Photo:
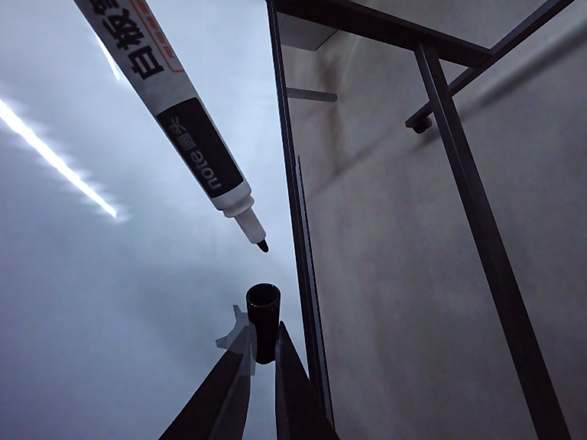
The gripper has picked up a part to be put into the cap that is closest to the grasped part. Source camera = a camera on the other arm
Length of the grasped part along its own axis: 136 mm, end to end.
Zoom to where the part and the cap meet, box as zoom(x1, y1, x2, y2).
zoom(200, 180, 380, 360)
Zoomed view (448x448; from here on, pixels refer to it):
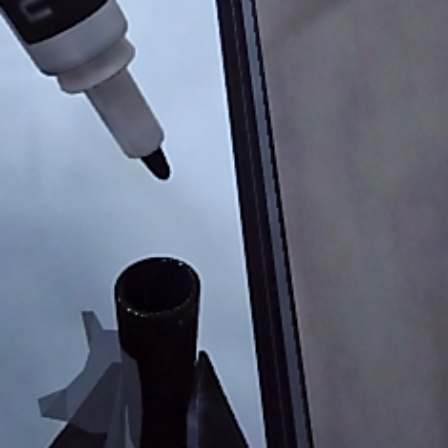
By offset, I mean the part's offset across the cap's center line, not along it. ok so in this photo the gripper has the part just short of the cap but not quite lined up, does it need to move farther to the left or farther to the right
farther to the left
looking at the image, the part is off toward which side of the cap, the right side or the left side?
the right side
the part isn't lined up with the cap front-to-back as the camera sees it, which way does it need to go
forward, toward the camera
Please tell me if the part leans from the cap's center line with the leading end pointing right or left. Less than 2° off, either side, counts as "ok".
right
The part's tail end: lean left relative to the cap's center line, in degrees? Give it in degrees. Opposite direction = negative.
27
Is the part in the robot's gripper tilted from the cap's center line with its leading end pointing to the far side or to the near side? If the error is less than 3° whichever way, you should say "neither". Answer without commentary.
neither
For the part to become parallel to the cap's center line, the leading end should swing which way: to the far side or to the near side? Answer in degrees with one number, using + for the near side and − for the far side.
1
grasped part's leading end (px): x=166, y=178
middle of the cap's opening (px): x=157, y=284
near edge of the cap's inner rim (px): x=157, y=311
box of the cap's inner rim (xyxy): [121, 260, 193, 311]
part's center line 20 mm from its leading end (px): x=107, y=83
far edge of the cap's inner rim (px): x=157, y=260
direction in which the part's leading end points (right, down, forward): [0.40, 0.80, 0.45]
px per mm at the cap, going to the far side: 4.3
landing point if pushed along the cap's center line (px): x=166, y=246
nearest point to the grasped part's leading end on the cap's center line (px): x=157, y=212
